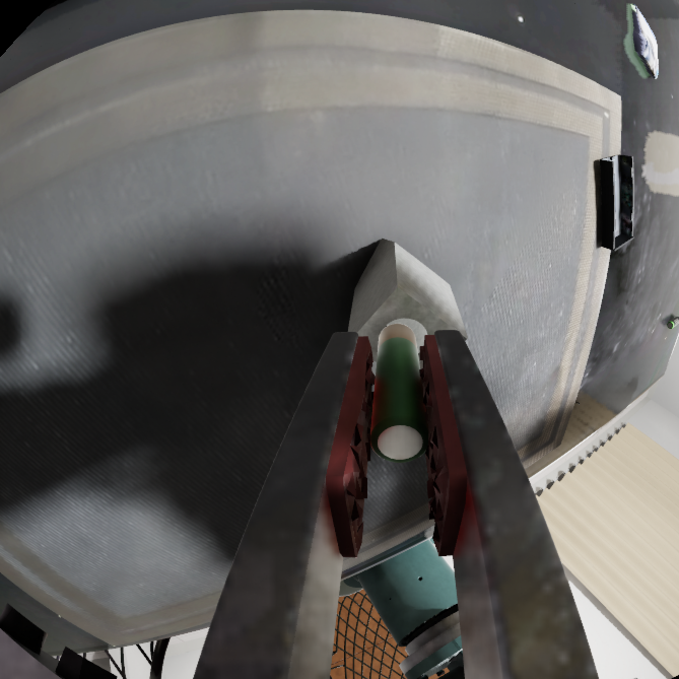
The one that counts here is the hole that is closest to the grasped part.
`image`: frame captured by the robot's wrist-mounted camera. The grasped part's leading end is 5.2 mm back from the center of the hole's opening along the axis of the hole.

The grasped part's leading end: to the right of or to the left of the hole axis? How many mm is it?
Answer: Left, 2.0 mm

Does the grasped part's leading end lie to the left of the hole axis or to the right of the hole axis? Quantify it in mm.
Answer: Left, 2.0 mm

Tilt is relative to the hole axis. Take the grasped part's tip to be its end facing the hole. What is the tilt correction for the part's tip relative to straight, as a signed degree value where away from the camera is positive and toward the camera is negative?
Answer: -10.8°

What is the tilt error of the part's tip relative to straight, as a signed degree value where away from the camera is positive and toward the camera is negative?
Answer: +10.8°

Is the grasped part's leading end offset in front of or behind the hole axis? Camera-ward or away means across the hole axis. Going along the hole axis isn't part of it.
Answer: In front

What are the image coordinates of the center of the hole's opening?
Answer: (404, 338)

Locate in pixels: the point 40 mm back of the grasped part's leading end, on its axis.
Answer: (399, 427)

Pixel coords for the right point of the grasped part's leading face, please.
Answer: (414, 337)

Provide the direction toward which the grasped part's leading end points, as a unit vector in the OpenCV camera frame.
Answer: [0.01, -0.50, 0.86]

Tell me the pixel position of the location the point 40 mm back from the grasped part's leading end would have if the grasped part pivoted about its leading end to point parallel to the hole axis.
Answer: (402, 455)

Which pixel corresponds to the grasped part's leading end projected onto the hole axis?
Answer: (404, 348)

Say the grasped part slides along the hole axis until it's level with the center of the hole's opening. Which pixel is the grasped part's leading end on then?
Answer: (396, 328)
